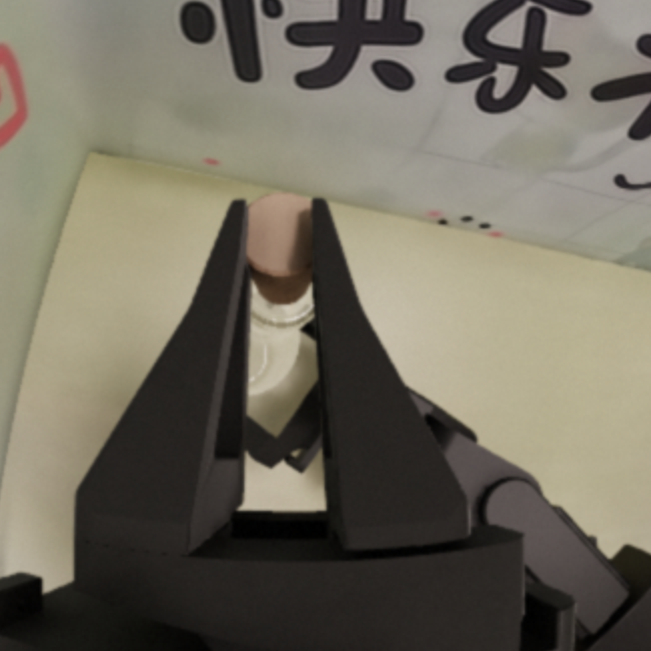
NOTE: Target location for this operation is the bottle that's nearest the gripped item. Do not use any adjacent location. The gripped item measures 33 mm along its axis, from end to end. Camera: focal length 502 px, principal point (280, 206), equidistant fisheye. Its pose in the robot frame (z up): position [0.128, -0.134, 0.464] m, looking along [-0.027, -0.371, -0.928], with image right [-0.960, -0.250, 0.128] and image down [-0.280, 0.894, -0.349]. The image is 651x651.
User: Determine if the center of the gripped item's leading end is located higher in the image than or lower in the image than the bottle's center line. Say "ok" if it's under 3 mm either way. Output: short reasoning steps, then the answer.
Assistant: Leading end at (282, 279), bottle at (281, 282)
Gap along the axis ≈ 2.8 mm
Pushed straight in, it lands at (281, 281)
Its miss has a component of 1.0 px toward the top of the picture
Scale that way ≈ 3.17 px/mm
Offset = 1.0 / 3.17 = 0.3 mm
Answer: ok
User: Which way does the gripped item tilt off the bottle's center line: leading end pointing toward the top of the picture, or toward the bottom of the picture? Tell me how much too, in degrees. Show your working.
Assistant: Leading end at (282, 279)
30 mm back along its center line: (282, 237)
If it were straight, that would be at (298, 254)
The difference has a component of 17.1 px toward the top of the picture
At about 3.88 px/mm, that's 17.1 / 3.88 = 4.4 mm
Its rear end leans asin(4.4 / 30) = 8° that way, so its leading end points toward the bottom of the picture
Answer: 8 degrees down
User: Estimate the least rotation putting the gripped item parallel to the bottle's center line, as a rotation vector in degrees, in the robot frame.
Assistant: [-6, -10, 0]
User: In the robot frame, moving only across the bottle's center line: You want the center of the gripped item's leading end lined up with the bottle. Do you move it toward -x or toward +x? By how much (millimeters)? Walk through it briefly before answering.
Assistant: Move to the right ≈ 0.2 mm, along [-0.97, -0.25, 0.00]
Move toward the bottom of the picture ≈ 0.3 mm, along [-0.25, 0.97, 0.00]
x: 0.2 × -0.97 + 0.3 × -0.25 = -0.3 mm
Answer: 0.3 mm -x
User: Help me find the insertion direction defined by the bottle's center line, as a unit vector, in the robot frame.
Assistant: [0.00, 0.00, -1.00]
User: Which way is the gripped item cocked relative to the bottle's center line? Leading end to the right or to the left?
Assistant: right
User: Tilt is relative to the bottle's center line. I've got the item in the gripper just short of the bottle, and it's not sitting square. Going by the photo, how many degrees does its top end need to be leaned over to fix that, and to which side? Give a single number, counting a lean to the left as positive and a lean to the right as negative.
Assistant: -8°
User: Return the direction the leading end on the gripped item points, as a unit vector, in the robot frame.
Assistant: [-0.17, 0.11, -0.98]
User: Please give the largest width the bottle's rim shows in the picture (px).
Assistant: 71
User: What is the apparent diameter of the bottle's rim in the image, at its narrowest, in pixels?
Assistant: 68
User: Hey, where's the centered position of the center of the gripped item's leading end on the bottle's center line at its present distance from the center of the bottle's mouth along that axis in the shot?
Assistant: (283, 280)
